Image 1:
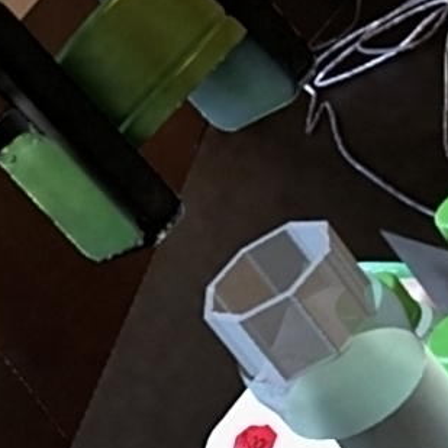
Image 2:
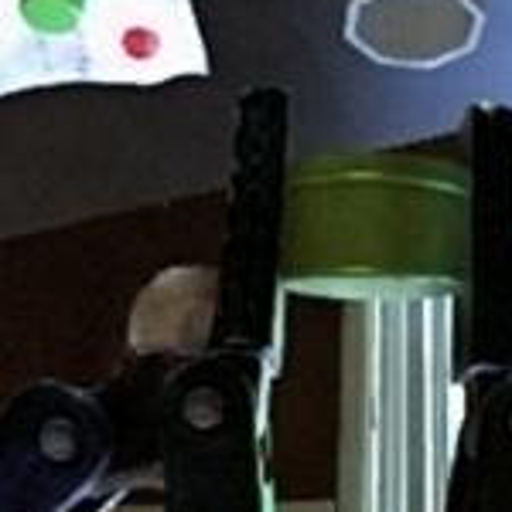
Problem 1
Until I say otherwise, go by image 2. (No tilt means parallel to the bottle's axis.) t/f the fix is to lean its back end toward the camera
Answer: true
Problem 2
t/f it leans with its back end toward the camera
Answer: false
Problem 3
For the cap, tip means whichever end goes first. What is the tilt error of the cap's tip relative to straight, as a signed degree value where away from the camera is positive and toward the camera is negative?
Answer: -16°
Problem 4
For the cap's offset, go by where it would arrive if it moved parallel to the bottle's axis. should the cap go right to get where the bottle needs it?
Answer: yes
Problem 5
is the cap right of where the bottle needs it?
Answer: no
